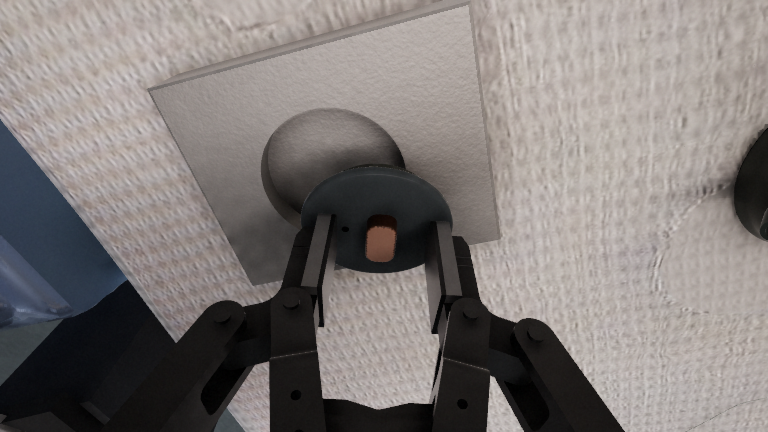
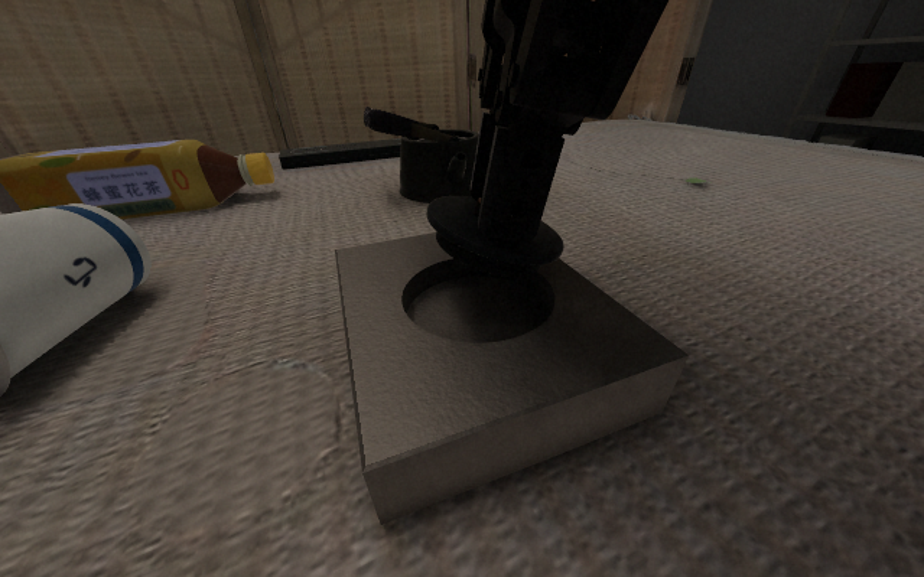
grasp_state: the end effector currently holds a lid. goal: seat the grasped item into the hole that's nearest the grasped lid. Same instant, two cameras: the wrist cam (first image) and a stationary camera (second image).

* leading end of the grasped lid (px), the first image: [377, 207]
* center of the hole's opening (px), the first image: [333, 179]
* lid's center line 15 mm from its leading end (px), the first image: [376, 235]
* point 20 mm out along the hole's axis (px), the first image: [327, 202]
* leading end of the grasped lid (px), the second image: [488, 247]
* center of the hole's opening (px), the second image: [477, 291]
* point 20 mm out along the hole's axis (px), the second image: [477, 248]
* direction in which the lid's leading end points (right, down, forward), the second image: [-0.25, 0.82, 0.51]
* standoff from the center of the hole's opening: 10 mm
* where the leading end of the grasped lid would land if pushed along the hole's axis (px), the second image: [488, 267]
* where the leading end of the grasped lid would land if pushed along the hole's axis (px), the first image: [378, 196]
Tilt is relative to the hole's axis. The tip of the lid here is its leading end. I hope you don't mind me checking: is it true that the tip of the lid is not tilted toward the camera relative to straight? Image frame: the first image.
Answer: No
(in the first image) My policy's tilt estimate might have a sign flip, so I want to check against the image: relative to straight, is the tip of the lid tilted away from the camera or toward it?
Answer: The tip is tilted toward the camera.
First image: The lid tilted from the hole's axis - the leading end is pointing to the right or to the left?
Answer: left
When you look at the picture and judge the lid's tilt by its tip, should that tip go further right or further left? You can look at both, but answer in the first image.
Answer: The tip should go further right.
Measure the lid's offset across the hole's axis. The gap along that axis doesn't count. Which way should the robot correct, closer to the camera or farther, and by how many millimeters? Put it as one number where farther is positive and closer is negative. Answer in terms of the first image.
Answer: -4 mm
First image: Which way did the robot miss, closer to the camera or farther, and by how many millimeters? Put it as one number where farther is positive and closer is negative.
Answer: +4 mm
